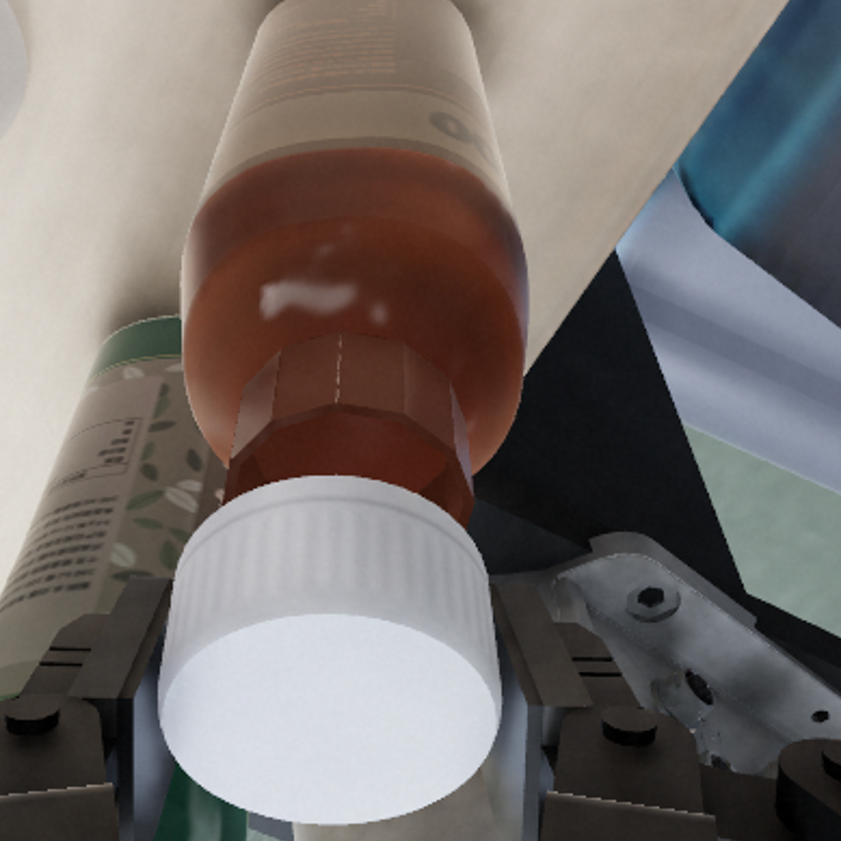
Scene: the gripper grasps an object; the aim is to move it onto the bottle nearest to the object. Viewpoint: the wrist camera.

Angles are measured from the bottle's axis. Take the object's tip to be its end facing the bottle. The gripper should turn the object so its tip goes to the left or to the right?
So the tip goes to the right.

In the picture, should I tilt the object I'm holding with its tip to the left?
No

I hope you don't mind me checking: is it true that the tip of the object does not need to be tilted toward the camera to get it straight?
Yes

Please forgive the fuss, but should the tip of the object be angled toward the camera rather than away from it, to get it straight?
No

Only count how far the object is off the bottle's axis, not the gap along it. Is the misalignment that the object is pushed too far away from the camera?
Yes

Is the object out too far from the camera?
Yes

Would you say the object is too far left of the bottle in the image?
Yes

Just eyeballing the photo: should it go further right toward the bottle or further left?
It should go further right.

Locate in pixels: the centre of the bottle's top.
(346, 507)

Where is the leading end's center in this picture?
(331, 584)

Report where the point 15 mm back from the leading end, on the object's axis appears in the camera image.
(329, 684)

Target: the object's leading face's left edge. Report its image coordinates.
(177, 580)

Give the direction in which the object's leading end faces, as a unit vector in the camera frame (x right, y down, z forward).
[0.01, -0.56, 0.83]

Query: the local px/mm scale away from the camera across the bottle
6.0

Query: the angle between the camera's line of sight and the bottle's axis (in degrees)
39

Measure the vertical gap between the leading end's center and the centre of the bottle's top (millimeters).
10.3

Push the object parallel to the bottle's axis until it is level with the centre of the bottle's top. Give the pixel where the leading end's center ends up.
(334, 530)

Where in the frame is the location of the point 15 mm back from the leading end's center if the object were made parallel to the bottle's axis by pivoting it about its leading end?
(326, 677)
